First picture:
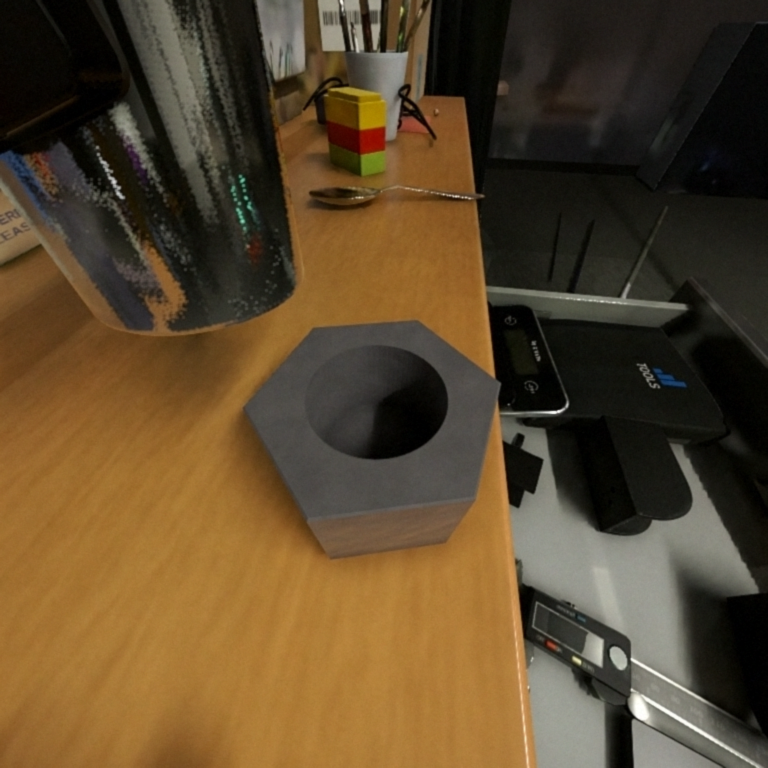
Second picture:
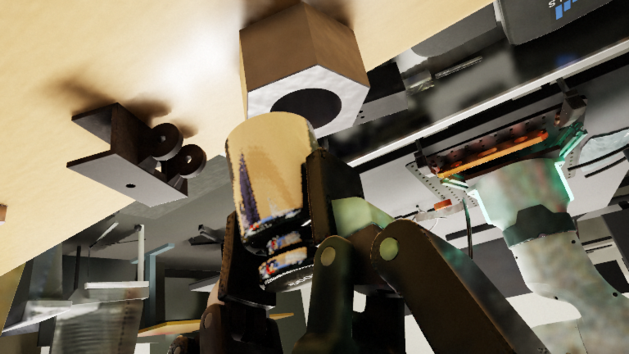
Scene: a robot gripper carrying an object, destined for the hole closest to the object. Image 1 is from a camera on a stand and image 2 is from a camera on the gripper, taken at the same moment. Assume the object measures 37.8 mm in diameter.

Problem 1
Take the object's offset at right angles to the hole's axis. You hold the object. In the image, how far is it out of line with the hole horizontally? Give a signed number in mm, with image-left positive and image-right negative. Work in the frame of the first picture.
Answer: +30 mm

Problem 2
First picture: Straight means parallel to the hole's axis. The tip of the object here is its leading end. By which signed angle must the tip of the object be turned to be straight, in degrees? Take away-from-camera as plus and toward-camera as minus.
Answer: +7°

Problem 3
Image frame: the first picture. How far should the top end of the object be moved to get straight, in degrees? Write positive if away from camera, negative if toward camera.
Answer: -7°

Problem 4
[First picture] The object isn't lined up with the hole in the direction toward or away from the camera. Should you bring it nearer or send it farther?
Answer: Nearer
